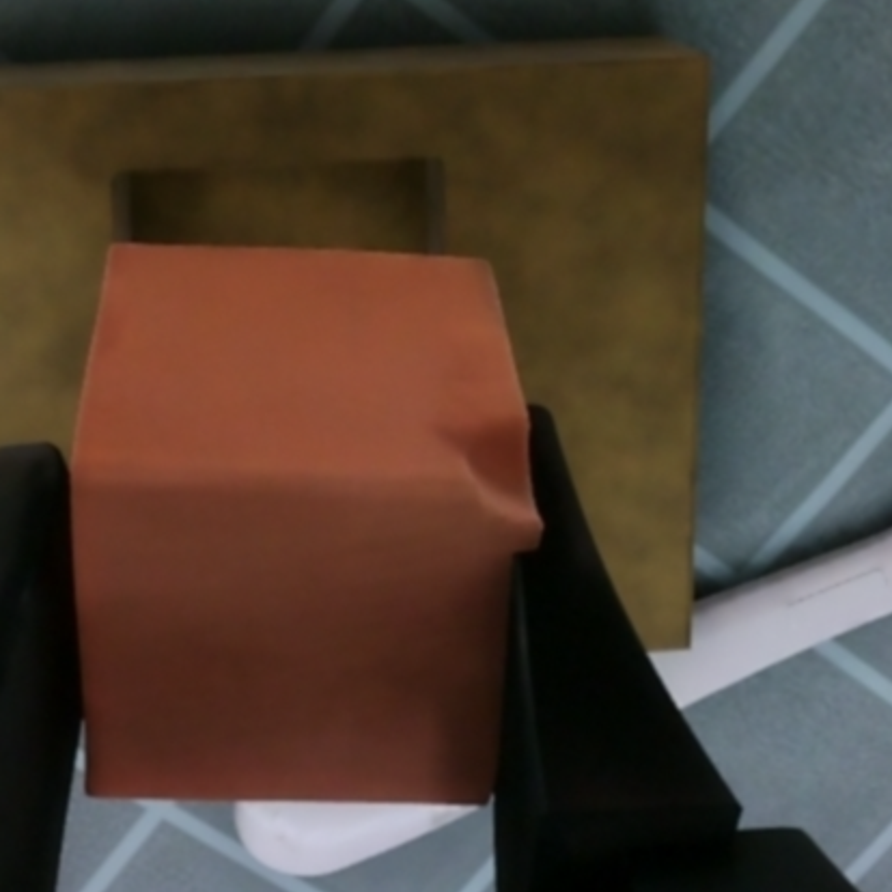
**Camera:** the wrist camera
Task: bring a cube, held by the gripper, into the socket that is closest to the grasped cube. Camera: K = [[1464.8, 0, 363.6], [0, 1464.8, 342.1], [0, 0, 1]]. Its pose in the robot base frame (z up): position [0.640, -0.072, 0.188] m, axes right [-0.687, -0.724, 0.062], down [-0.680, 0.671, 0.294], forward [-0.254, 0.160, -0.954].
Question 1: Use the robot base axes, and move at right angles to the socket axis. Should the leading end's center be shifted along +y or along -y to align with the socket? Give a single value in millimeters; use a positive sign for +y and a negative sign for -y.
0

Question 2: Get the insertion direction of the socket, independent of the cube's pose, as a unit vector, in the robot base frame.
[0.00, 0.00, -1.00]

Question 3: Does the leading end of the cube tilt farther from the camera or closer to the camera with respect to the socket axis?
Closer

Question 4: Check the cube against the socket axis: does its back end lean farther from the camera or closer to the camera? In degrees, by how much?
15 degrees farther

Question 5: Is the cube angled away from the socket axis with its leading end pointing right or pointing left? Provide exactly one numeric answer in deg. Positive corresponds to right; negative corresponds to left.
1

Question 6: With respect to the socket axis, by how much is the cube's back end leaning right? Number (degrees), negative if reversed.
-1

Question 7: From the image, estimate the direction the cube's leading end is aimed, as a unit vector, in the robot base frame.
[0.18, -0.19, -0.96]

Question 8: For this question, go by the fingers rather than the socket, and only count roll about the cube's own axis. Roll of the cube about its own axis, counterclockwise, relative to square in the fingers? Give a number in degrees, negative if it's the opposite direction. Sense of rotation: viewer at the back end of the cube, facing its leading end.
-6

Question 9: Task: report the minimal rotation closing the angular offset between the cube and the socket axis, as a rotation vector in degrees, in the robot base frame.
[11, 11, 0]

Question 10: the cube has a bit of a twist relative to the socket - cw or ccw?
cw

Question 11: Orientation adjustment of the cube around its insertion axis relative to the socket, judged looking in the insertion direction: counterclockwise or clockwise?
counterclockwise

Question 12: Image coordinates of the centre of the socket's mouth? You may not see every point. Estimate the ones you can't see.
[282, 324]

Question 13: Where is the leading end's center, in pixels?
[286, 402]

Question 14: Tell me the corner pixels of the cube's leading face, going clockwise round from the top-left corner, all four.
[99, 234], [490, 255], [446, 546], [102, 534]

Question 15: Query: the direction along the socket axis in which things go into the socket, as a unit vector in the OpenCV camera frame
[-0.06, -0.29, 0.95]

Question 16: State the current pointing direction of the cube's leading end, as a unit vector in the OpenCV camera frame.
[-0.05, -0.54, 0.84]

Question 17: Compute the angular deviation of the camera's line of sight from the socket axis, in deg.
16

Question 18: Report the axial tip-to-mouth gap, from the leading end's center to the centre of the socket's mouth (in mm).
27

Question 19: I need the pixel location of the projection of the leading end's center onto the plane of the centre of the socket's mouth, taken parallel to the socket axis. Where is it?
[283, 326]
